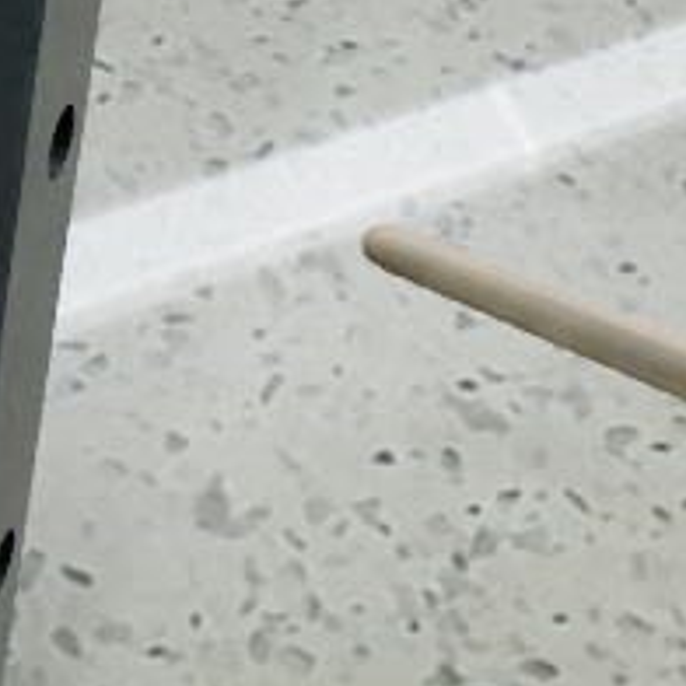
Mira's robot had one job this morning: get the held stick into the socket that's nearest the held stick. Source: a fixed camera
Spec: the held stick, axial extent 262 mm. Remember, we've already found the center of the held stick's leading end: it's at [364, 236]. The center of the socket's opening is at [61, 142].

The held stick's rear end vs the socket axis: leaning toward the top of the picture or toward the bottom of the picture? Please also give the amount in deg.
down, 7°
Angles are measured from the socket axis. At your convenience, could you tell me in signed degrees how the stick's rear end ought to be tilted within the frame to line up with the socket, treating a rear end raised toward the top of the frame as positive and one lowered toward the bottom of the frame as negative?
+7°
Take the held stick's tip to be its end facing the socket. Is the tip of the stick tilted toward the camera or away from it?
away
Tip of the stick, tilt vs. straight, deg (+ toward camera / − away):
-5°
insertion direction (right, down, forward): [-0.96, -0.26, -0.09]
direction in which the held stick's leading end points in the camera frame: [-0.92, -0.38, 0.00]
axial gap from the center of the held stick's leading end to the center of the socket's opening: 2.36 cm
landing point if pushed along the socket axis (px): [62, 153]
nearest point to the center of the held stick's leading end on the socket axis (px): [365, 226]
